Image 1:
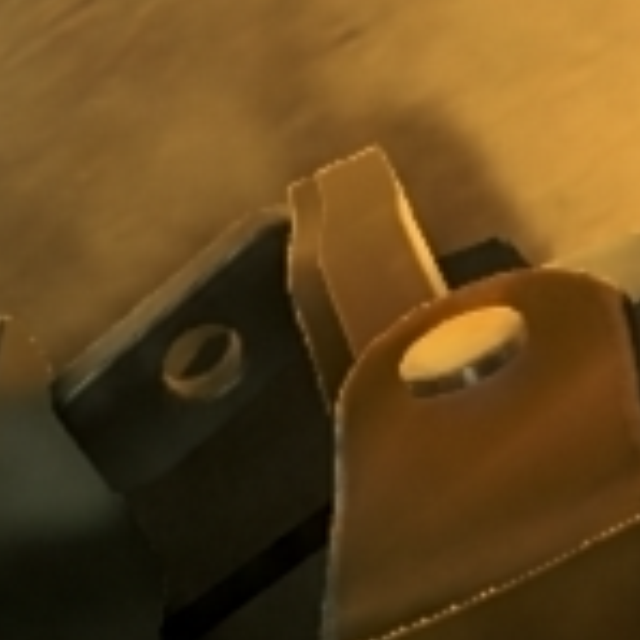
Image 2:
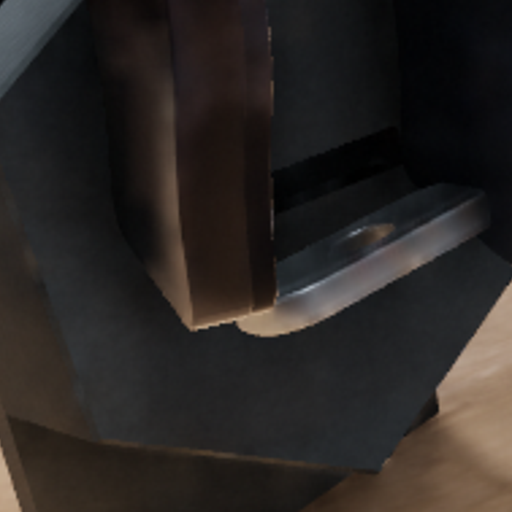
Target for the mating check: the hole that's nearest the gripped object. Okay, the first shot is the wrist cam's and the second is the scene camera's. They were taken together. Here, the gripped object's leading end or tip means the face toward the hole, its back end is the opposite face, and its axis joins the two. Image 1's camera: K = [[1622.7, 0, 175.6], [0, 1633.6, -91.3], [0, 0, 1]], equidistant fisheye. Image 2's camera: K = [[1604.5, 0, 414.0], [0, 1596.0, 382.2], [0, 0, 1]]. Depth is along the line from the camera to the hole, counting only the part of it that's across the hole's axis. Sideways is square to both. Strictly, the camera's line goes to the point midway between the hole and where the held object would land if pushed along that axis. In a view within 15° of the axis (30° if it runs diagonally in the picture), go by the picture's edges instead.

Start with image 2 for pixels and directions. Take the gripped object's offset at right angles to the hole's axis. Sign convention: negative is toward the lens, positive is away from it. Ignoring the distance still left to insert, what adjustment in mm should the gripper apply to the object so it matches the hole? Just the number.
1.3

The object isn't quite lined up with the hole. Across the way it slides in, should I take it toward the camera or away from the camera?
away

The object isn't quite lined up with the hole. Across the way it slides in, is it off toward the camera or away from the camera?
toward

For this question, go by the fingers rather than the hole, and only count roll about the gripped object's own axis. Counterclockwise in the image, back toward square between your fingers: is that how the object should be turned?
No

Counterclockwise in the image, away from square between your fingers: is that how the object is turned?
Yes

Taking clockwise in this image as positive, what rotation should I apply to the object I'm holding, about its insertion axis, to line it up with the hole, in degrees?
+5°

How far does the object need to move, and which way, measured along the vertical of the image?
5.3 mm toward the top

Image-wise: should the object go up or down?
Up
